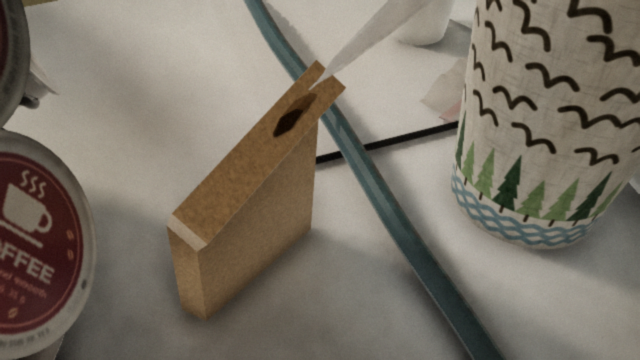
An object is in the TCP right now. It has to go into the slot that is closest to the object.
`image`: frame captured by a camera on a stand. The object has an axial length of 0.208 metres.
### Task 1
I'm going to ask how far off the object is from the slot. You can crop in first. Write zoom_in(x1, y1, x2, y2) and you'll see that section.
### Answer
zoom_in(190, 0, 420, 230)
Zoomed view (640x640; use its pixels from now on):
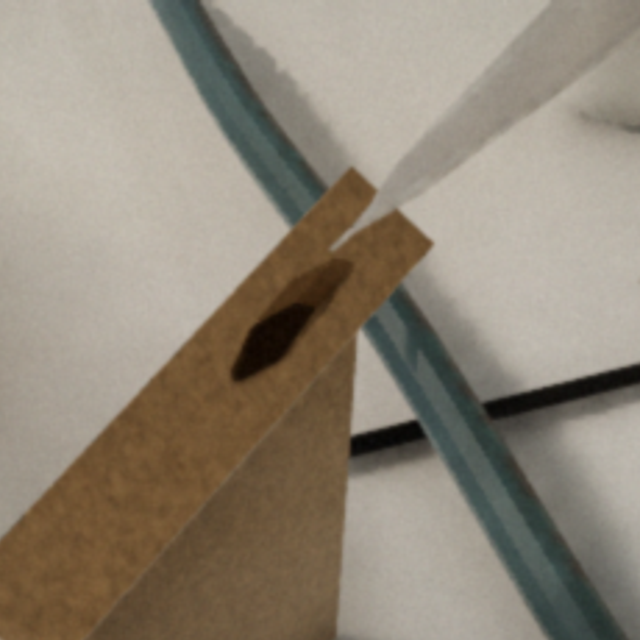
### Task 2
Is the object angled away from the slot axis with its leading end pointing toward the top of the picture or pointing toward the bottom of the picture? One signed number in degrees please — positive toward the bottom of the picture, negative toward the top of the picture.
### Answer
-2.6
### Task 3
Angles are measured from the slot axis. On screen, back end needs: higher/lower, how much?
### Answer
Higher, 2.6°
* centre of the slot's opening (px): (290,315)
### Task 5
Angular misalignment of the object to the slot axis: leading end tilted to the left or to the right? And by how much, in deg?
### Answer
left, 3.0°
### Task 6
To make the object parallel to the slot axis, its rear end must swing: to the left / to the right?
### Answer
left
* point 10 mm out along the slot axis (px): (319,282)
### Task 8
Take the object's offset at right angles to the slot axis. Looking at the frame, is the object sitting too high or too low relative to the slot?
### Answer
Too high
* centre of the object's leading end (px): (390,187)
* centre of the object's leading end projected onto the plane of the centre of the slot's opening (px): (307,283)
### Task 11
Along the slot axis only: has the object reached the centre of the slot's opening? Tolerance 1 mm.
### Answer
no
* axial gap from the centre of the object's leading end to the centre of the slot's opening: 25 mm
